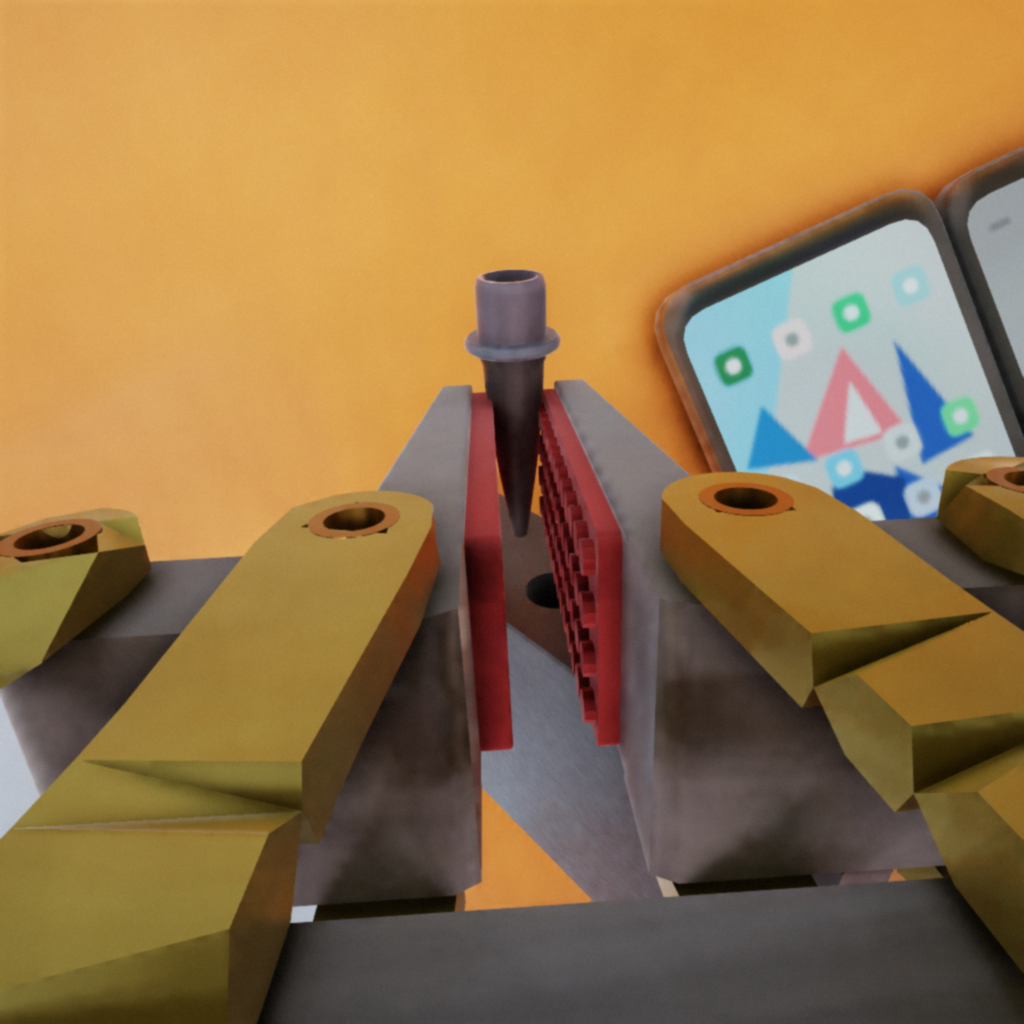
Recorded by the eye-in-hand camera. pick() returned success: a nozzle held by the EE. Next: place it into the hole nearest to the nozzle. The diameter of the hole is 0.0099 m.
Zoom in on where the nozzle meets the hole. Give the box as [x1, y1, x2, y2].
[330, 270, 710, 650]
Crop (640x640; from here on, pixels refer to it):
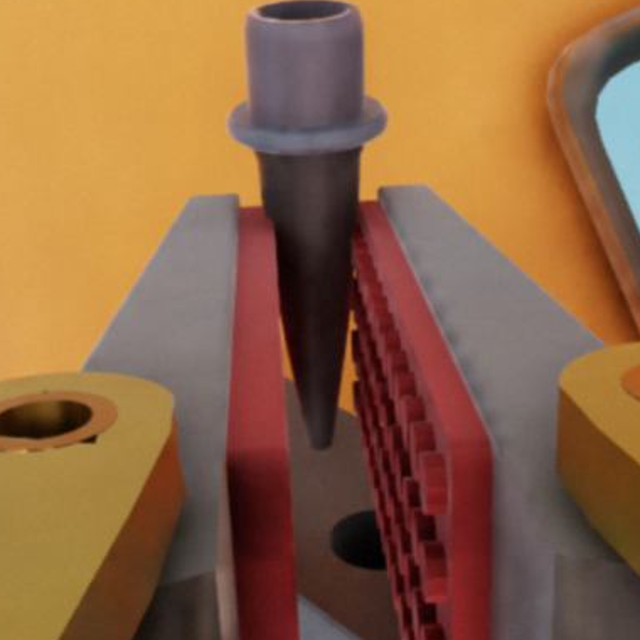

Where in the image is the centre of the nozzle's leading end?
(320, 446)

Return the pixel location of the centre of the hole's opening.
(378, 538)

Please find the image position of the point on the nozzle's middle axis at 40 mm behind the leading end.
(303, 31)

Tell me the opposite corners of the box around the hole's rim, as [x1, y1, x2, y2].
[328, 509, 428, 570]

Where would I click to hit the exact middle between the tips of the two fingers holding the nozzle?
(315, 321)

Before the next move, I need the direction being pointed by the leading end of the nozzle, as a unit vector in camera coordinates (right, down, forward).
[0.04, 0.86, 0.51]

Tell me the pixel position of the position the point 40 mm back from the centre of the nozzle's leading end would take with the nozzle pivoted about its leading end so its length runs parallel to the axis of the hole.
(310, 31)

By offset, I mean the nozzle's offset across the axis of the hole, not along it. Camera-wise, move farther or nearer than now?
Nearer

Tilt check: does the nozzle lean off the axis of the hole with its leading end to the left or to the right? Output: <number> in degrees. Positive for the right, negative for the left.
1
